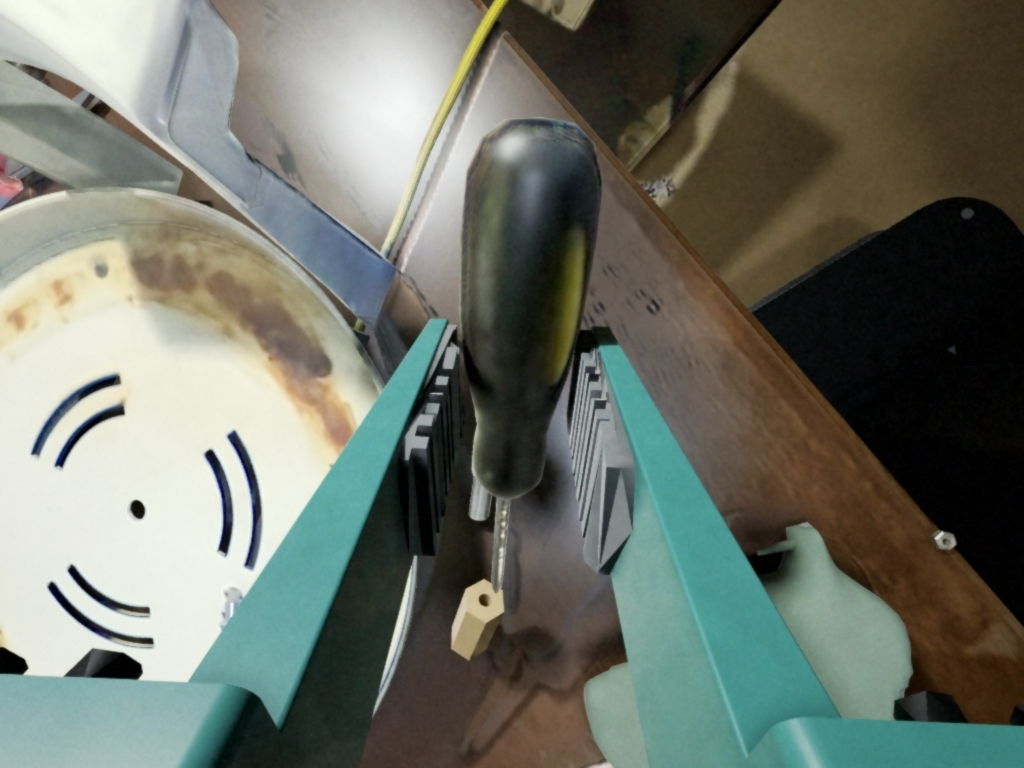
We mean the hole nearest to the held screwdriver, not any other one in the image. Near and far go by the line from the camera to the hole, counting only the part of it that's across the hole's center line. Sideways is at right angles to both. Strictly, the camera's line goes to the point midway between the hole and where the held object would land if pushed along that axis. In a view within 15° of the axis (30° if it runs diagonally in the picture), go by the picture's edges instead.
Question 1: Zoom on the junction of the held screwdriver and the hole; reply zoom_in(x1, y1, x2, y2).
zoom_in(440, 520, 560, 640)
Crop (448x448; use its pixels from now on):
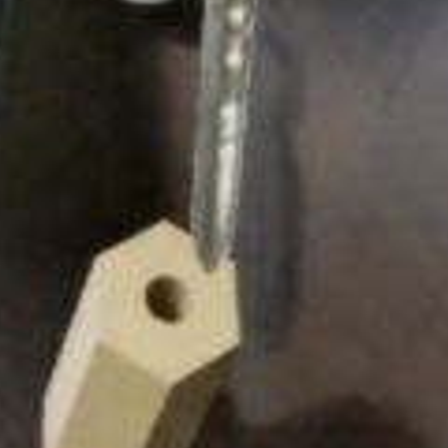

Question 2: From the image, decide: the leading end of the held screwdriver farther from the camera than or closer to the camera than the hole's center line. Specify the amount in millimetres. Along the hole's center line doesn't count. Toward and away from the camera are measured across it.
closer, 1.7 mm

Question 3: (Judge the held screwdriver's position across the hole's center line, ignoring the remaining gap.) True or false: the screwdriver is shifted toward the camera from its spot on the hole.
True

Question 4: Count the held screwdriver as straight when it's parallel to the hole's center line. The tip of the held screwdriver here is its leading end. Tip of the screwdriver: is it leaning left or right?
Right.

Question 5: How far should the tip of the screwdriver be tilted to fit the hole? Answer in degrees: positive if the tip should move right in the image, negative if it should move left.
-10°
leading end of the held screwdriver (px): (209, 269)
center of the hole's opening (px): (168, 299)
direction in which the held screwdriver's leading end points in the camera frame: [-0.08, 0.84, 0.54]
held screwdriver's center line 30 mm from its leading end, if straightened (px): (288, 90)
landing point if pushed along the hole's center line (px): (184, 325)
